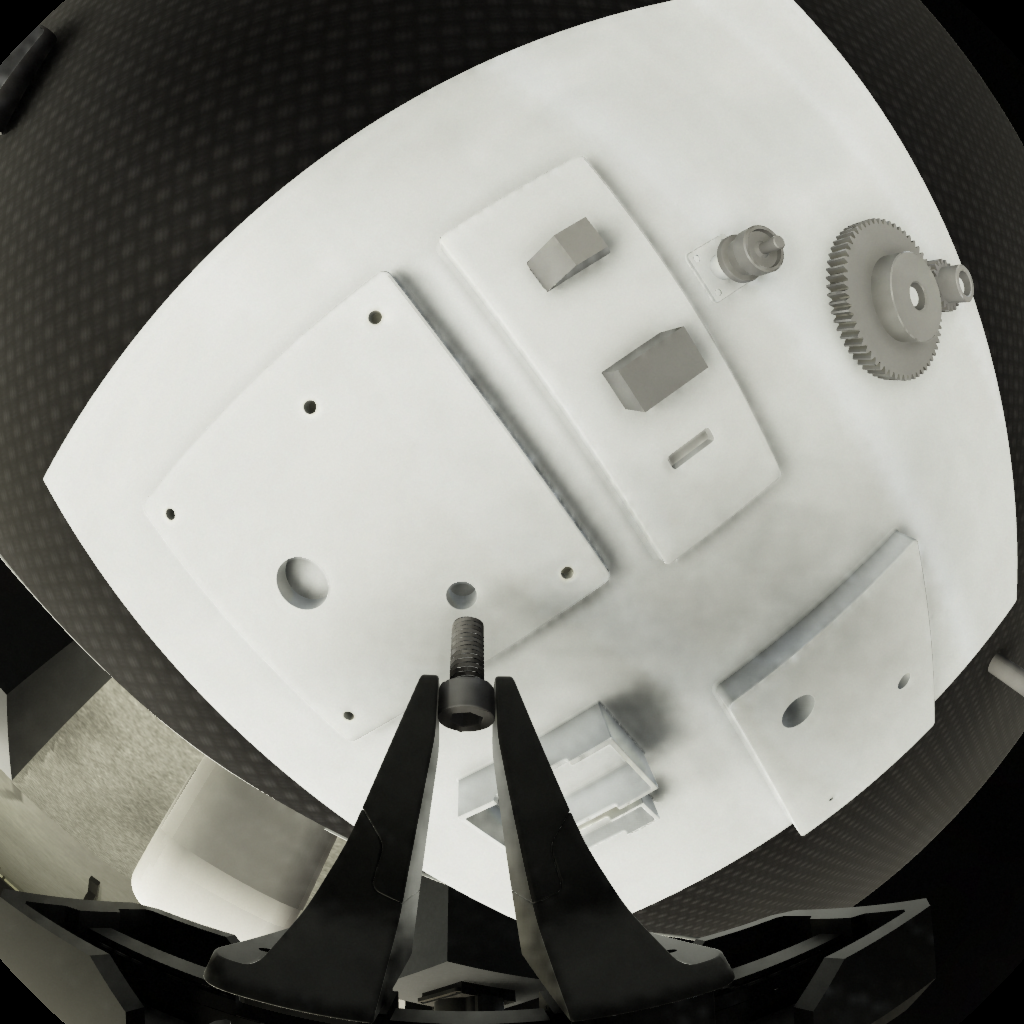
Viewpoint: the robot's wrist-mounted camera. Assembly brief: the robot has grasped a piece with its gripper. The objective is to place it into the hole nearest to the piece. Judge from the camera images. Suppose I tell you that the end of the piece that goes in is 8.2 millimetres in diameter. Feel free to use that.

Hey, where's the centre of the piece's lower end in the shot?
(467, 625)
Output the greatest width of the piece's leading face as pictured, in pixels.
32 px
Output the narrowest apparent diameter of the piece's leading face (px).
20 px
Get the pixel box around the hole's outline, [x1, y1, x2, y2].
[446, 582, 476, 609]
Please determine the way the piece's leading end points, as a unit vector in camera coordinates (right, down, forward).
[-0.05, -0.60, 0.80]
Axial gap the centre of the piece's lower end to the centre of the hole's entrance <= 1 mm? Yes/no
no
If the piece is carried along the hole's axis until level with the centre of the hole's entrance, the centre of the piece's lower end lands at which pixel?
(468, 597)
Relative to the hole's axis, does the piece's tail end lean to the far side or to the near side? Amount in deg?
far side, 22.1°
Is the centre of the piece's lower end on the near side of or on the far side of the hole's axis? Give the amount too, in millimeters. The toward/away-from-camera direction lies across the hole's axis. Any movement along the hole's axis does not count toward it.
far side, 0.2 mm
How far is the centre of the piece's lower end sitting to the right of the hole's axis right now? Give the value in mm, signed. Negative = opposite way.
2.1
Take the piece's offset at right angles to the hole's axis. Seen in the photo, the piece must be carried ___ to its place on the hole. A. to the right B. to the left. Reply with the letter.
B
